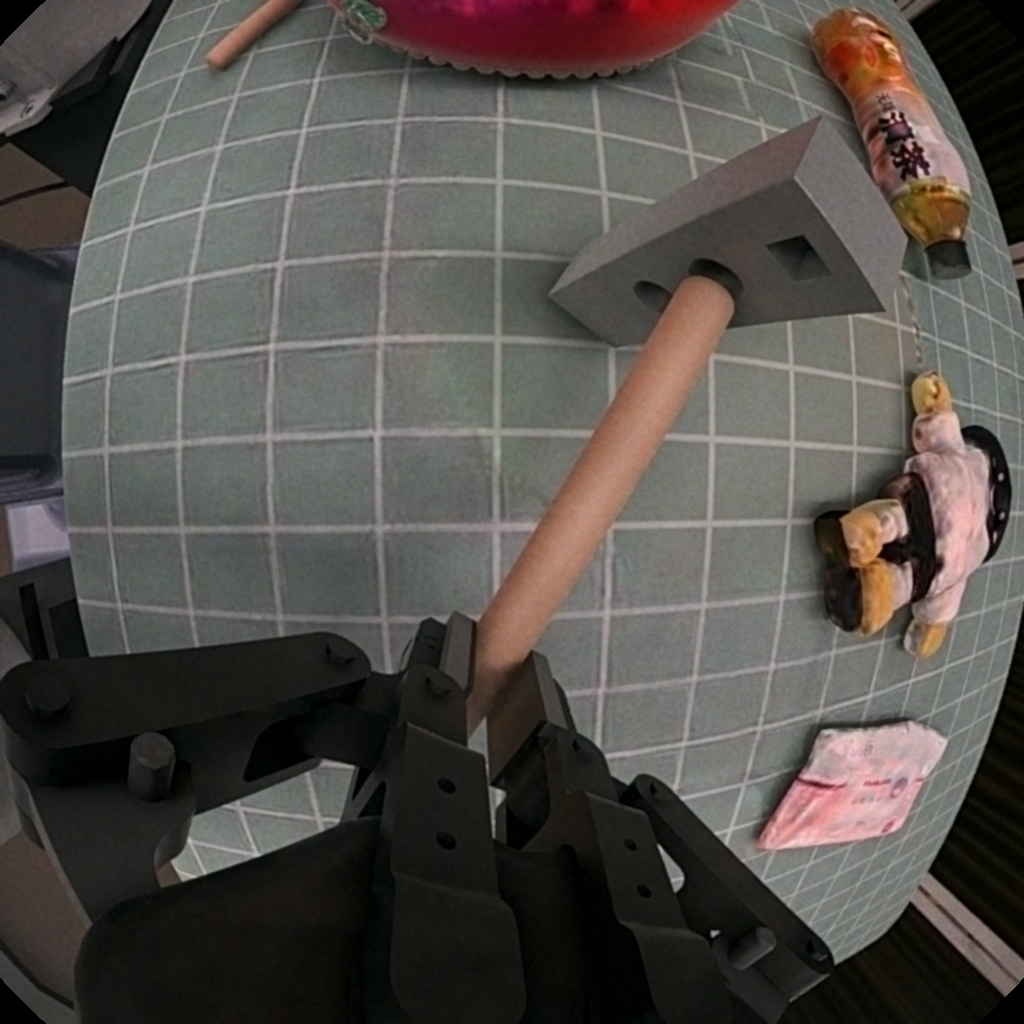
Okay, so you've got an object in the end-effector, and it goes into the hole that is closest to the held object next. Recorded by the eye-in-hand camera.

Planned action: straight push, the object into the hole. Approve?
Not yet. Swing the object's tail end 5° toward the camera, pivoting on its leading end. Shift the object 1.6 mm toward the camera. Then guide it straight in.
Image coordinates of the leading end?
[711, 289]
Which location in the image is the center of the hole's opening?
[715, 280]
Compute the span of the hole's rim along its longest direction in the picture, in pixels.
63 px
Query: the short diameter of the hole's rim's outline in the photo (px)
33 px
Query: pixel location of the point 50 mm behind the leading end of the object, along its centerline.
[620, 448]
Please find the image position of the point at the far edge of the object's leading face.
[706, 299]
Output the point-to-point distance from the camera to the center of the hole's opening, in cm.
13.3 cm
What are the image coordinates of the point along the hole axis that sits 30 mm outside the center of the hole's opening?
[665, 367]
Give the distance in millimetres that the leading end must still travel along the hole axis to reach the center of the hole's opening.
2.3 mm
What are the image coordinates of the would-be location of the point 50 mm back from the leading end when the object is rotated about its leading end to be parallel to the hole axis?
[620, 445]
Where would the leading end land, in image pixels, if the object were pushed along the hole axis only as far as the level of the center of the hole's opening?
[715, 283]
